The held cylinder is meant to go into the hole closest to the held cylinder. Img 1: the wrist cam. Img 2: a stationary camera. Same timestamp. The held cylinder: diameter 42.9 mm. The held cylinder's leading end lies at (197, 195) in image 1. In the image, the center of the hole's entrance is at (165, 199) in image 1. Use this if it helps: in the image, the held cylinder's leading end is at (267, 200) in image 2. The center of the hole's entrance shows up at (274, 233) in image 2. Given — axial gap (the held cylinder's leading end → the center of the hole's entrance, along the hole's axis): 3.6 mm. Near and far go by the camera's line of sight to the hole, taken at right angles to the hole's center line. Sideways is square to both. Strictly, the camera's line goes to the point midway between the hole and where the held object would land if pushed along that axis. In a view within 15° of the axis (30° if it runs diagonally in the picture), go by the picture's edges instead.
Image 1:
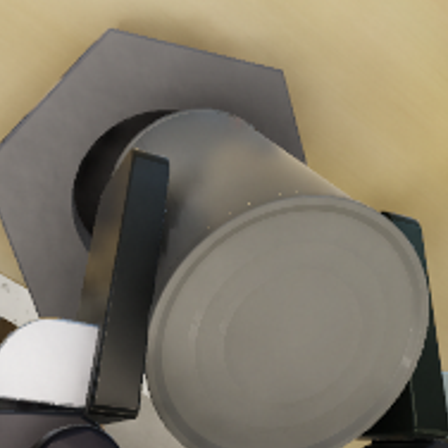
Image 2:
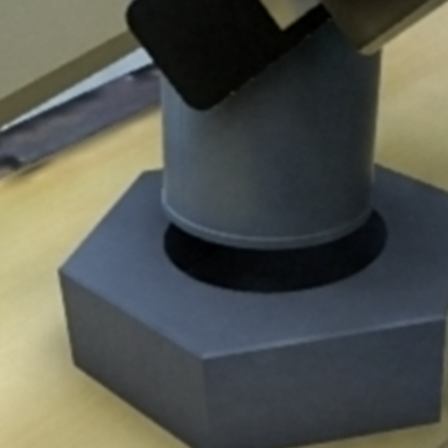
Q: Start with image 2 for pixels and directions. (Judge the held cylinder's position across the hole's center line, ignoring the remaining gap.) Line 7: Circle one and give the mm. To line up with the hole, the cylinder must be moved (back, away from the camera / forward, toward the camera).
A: Forward, toward the camera, 7.5 mm

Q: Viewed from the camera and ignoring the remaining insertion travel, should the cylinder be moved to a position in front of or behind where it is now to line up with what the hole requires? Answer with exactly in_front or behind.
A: in_front

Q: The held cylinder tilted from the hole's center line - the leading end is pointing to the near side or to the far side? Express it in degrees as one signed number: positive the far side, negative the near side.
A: -2

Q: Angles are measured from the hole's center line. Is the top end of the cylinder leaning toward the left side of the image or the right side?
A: Right side
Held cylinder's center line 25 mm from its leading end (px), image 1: (225, 236)
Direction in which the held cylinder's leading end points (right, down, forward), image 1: [-0.25, -0.21, 0.94]
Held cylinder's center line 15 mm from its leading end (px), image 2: (268, 131)
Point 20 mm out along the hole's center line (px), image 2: (270, 142)
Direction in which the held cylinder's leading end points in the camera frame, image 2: [0.00, 0.84, 0.54]
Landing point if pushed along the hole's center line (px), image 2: (267, 216)
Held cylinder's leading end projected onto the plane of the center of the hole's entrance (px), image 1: (194, 191)
